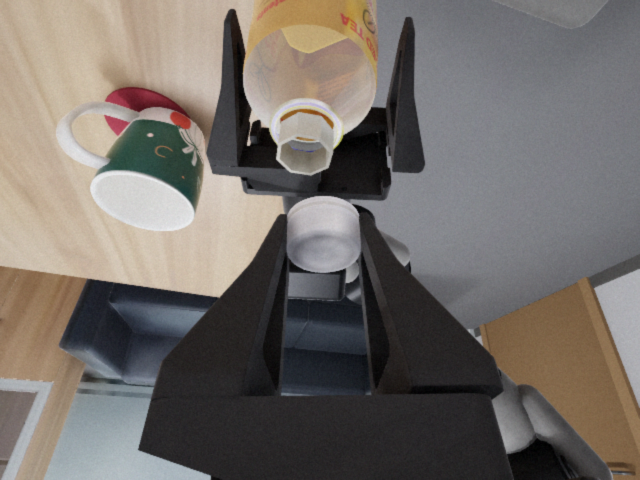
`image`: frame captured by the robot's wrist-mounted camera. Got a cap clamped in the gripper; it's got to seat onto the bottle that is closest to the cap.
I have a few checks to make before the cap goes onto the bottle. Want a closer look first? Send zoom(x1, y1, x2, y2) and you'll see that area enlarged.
zoom(260, 90, 460, 290)
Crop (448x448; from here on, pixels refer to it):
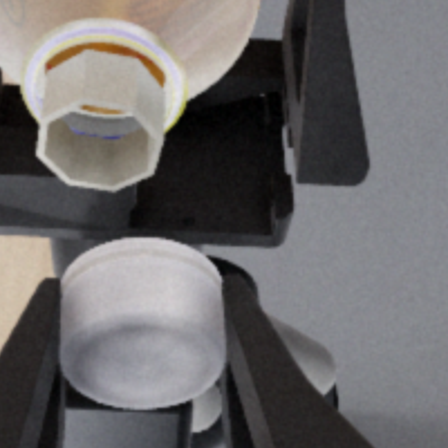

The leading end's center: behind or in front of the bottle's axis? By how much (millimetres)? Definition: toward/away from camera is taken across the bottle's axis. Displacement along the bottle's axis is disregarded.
Behind, 12.7 mm

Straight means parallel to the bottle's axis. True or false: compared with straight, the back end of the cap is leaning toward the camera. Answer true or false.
true

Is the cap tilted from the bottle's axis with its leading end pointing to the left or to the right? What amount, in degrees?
Left, 2 deg

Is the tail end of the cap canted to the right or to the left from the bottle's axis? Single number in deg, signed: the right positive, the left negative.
2

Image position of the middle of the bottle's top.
x=99, y=147

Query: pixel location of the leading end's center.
x=141, y=295

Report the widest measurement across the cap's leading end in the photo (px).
165 px

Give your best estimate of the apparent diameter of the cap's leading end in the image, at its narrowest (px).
107 px

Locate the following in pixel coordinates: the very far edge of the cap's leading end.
x=136, y=345

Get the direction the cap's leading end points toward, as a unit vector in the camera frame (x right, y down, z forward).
[-0.01, -0.79, 0.61]

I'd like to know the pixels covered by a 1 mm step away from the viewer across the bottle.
3.9

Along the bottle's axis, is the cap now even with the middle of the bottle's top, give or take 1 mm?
No

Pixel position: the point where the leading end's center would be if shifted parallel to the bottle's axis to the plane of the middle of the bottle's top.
x=145, y=197

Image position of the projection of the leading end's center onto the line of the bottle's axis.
x=90, y=249
